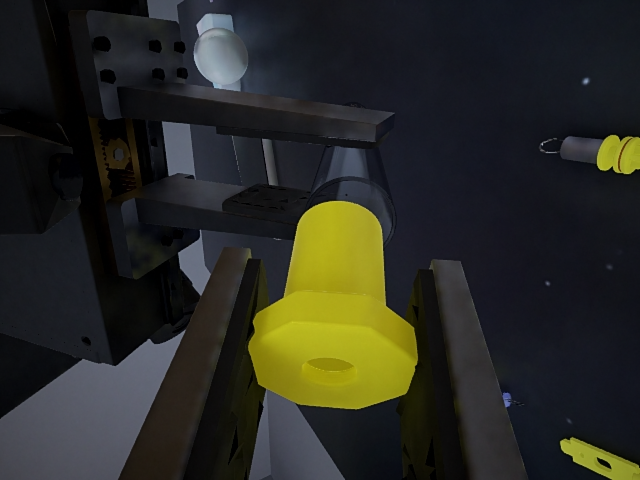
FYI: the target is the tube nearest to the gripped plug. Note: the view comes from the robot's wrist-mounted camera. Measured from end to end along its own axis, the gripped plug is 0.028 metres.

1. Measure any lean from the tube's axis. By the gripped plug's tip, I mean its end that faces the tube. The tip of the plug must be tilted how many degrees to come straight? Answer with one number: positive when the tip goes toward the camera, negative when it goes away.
-20°
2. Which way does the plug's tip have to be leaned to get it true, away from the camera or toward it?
Away
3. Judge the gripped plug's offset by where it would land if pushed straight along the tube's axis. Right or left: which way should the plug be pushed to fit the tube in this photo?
It should be pushed to the right.
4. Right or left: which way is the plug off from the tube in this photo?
It's off to the left.
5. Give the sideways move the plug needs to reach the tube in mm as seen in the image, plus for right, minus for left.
+1.9 mm
